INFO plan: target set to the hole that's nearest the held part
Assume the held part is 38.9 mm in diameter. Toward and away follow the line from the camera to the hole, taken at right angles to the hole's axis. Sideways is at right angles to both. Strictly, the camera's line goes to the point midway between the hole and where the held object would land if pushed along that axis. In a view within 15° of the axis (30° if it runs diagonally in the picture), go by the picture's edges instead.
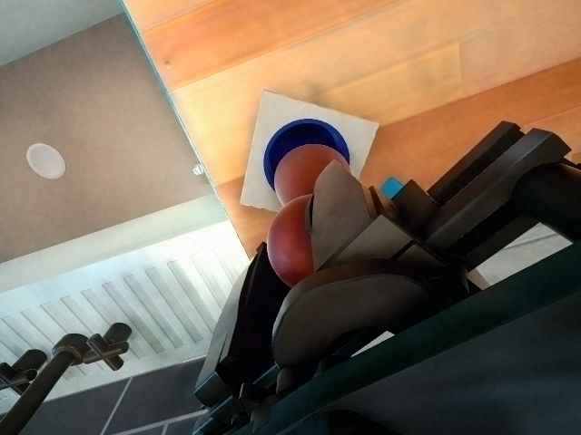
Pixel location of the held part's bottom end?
x=312, y=182

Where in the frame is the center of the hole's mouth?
x=306, y=164

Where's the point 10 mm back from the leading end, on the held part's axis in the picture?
x=312, y=189

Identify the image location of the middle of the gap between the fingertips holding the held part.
x=316, y=229

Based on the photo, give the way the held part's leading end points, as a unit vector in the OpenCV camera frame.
[0.06, -0.48, 0.88]

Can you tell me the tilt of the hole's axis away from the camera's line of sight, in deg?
14

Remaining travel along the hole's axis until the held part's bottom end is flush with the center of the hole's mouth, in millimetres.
Can't tell exactly from nearly end-on: roughly 0 to 13 mm. A side view would settle it.

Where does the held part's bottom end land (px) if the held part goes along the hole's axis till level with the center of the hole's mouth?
x=310, y=176

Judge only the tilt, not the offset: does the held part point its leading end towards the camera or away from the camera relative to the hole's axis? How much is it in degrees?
2 degrees towards

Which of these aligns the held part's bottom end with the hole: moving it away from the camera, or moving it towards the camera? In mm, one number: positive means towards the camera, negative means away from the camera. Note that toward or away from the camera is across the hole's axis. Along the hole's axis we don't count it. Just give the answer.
7.1

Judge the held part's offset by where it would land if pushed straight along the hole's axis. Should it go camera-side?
Yes.

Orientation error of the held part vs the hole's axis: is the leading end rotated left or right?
Right

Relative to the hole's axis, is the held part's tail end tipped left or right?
Left
